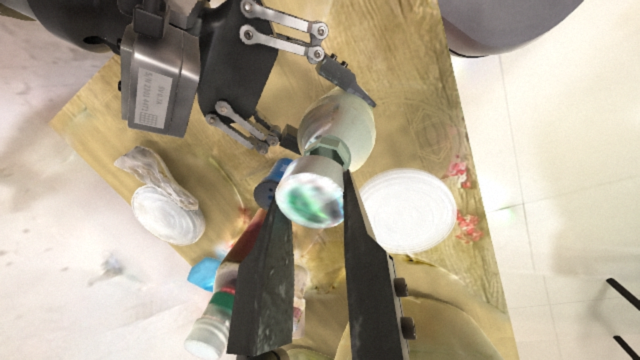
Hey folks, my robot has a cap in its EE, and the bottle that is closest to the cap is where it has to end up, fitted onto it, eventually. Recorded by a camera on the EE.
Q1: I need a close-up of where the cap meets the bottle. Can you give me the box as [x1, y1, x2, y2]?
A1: [230, 110, 360, 240]
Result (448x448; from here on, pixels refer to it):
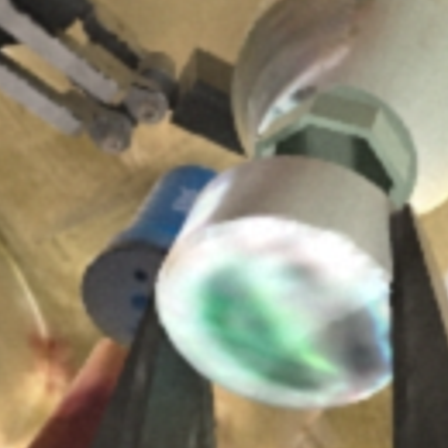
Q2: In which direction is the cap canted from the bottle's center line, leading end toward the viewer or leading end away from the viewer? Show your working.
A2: If it were straight, the cap would be seen about 31° from end-on
It's seen about 40° from end-on
Its tail end leans 40 - 31 = 9° away from the viewer, so its leading end points toward the viewer
=> toward
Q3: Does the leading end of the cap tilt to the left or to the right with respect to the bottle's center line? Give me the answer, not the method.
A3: left
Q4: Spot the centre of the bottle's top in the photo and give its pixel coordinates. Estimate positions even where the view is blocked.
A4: (323,192)
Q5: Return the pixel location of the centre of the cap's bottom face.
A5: (301,252)
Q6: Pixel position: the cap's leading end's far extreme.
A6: (272,328)
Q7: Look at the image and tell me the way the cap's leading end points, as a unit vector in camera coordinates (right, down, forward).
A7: [0.15, -0.61, 0.78]
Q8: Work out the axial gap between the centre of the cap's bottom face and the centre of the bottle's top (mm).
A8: 19.4 mm
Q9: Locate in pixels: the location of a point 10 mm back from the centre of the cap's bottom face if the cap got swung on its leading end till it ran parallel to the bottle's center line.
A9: (286,293)
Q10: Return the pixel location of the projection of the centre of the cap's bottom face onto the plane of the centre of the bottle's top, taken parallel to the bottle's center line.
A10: (324,191)
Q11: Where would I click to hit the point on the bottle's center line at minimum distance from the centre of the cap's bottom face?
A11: (300,254)
